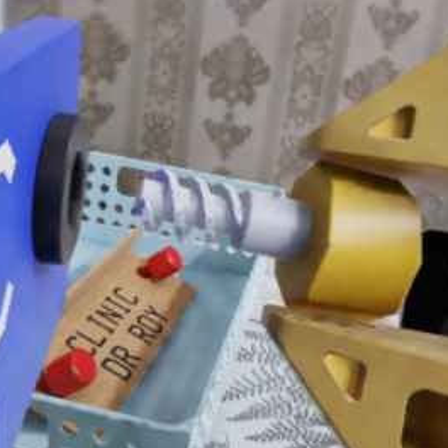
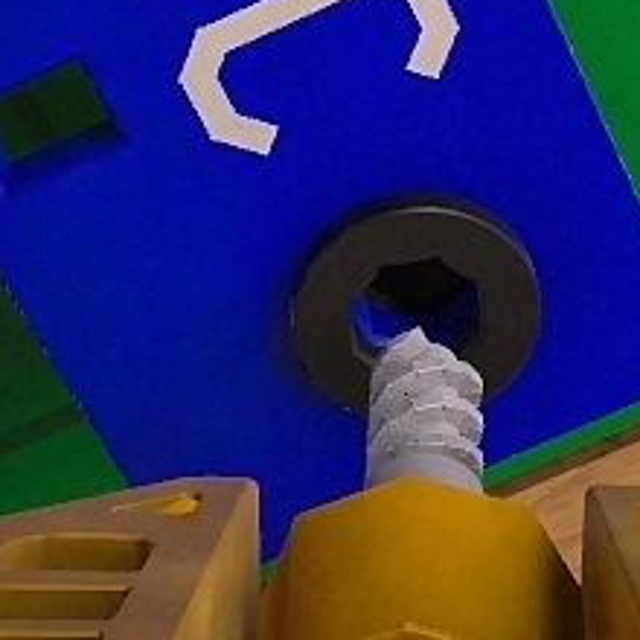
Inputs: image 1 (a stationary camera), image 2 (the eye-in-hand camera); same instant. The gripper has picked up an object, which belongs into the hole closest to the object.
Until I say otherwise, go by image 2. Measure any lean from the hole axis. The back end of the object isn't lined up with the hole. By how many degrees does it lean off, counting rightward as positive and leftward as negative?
-8°

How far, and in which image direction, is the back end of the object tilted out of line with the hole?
8° to the left

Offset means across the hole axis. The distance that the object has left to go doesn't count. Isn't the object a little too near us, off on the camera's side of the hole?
Yes

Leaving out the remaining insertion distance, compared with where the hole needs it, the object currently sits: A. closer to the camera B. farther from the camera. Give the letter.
A

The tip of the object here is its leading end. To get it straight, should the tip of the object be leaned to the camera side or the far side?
Lean it 6° to the far side.

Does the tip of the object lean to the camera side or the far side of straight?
It leans to the camera side, by 6°.
